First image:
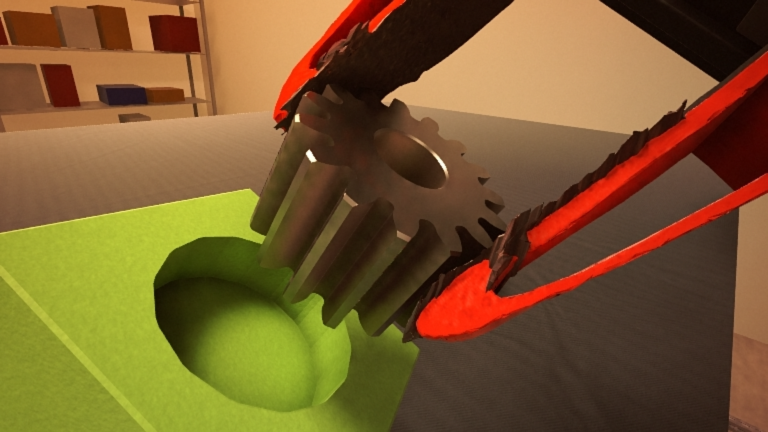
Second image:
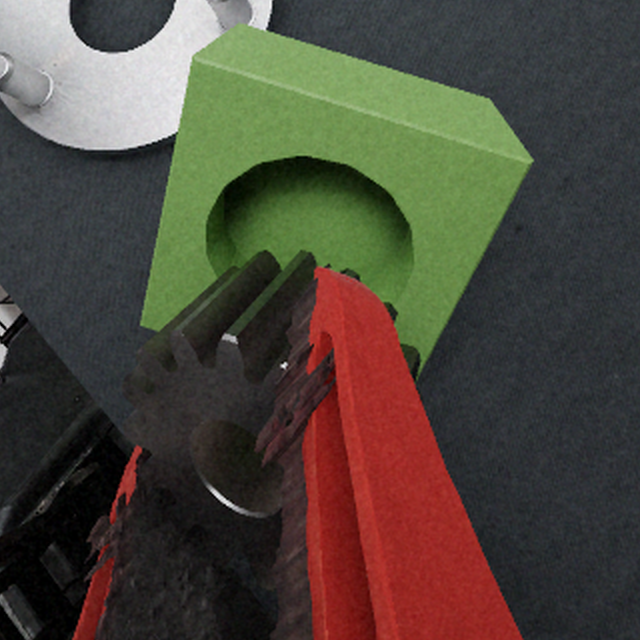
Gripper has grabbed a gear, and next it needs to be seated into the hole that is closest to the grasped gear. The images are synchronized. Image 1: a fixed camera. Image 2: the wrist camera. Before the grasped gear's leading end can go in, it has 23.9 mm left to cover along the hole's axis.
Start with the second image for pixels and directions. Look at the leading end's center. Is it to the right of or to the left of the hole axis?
Right

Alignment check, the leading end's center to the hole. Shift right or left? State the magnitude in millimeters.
Left, 3.7 mm

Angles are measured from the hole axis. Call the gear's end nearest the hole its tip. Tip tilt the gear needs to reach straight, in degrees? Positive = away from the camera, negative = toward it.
-4°

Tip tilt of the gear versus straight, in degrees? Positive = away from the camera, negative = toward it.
+4°

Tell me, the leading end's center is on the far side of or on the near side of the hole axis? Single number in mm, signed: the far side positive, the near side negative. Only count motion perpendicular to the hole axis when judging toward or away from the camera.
5.0

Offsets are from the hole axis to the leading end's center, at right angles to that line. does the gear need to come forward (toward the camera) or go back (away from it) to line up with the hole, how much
forward, 5.0 mm

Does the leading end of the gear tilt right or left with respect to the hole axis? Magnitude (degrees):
Right, 17°

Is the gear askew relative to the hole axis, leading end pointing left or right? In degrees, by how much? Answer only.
Right, 17°
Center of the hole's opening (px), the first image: (266, 310)
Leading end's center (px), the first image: (349, 245)
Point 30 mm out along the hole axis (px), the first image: (343, 214)
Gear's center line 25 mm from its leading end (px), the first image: (410, 159)
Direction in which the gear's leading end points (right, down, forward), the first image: [-0.48, 0.65, 0.59]
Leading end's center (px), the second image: (307, 354)
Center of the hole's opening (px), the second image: (306, 251)
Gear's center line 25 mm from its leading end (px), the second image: (237, 465)
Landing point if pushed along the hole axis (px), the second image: (319, 273)
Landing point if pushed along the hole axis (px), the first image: (290, 315)

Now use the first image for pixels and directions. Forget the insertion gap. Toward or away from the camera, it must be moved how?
Toward the camera

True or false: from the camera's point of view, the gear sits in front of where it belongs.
False
